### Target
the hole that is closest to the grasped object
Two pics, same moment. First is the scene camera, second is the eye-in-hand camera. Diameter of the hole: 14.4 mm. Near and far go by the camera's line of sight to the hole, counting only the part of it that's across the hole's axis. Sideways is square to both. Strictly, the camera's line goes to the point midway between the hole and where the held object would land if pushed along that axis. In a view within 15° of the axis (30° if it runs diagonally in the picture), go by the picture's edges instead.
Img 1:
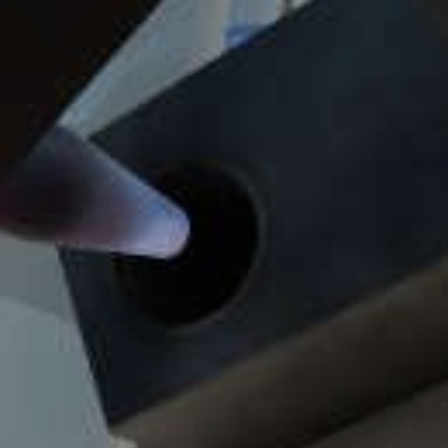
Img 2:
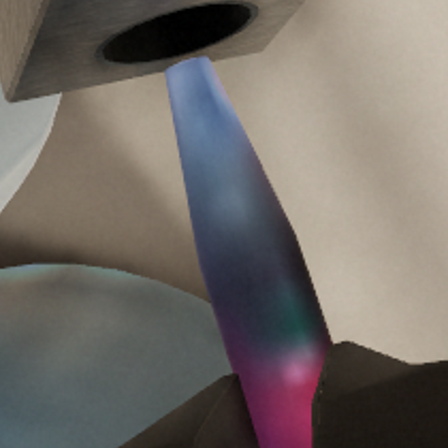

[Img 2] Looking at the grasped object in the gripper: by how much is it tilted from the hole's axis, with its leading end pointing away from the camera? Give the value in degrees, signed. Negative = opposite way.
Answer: -3
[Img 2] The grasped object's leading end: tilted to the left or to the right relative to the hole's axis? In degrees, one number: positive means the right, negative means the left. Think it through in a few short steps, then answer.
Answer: Leading end at (186, 64)
30 mm back along its center line: (287, 373)
If it were straight, that would be at (277, 376)
The difference has a component of 10.7 px to the right
At about 11.04 px/mm, that's 10.7 / 11.04 = 1.0 mm
Its back end leans asin(1.0 / 30) = 2° that way, so its leading end points to the left
Final answer: -2
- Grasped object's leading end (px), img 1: (167, 232)
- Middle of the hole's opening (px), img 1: (183, 244)
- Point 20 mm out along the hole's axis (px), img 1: (49, 174)
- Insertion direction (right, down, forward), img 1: [0.60, 0.21, 0.77]
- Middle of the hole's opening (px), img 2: (177, 34)
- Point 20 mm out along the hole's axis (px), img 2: (236, 237)
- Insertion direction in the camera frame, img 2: [-0.28, -0.95, 0.15]
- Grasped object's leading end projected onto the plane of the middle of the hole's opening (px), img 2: (177, 33)
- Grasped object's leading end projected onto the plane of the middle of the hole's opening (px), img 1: (186, 242)
